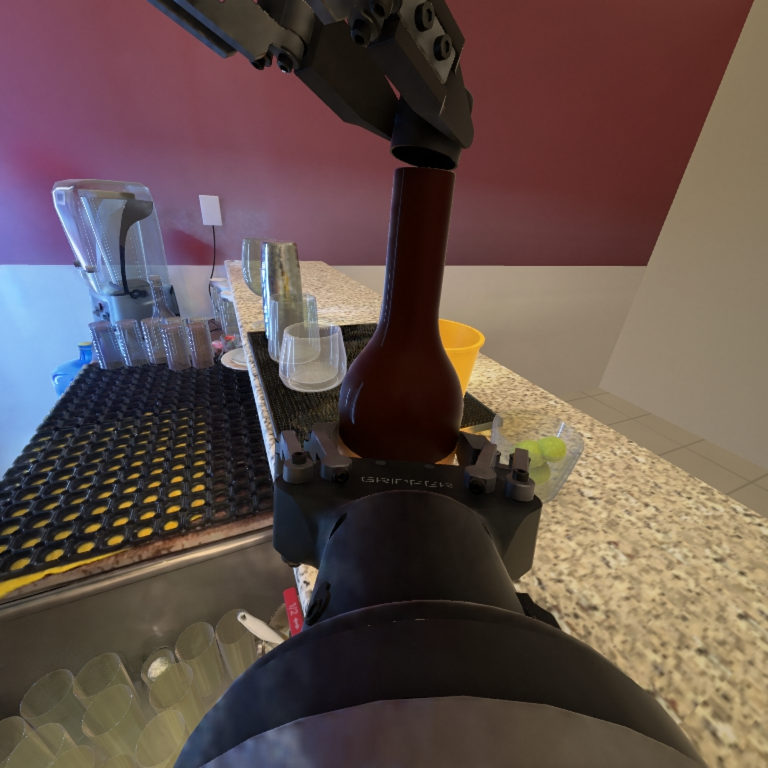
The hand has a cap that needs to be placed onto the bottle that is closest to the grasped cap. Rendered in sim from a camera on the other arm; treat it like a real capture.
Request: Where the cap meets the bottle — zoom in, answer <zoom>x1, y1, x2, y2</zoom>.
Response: <zoom>360, 70, 490, 200</zoom>
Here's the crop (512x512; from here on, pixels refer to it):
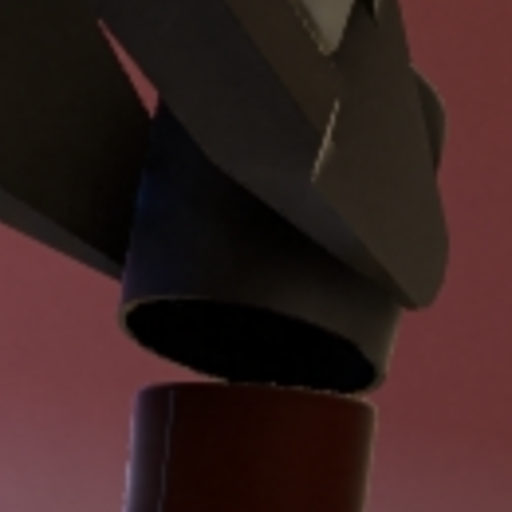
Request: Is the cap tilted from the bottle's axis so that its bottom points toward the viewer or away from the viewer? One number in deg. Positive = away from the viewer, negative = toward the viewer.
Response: -8
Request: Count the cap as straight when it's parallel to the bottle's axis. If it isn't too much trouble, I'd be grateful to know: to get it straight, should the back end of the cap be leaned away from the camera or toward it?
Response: Toward
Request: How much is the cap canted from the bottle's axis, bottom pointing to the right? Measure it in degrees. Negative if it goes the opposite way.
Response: -8
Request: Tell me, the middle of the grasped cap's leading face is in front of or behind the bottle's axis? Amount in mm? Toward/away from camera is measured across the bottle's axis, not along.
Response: Can't tell exactly from this view: probably between 13.0 mm in front and 5.0 mm behind. I'd look again from closer, or from another side.
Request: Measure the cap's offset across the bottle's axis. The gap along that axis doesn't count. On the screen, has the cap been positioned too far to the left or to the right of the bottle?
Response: It has been positioned too far to the left.
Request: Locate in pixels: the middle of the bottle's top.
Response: (256,397)
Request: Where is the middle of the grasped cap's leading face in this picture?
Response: (250,350)
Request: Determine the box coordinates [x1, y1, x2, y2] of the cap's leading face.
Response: [116, 295, 385, 398]
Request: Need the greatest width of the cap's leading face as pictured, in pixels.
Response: 275
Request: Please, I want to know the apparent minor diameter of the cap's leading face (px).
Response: 83
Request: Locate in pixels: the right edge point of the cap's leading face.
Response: (385,381)
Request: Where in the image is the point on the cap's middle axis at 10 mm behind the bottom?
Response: (273,247)
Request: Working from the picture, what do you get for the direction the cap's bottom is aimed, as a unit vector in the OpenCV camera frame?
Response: [-0.21, 0.92, 0.33]
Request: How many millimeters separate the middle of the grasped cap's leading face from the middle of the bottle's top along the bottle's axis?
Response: 4.2 mm
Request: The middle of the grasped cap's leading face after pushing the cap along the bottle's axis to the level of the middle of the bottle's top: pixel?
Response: (246,394)
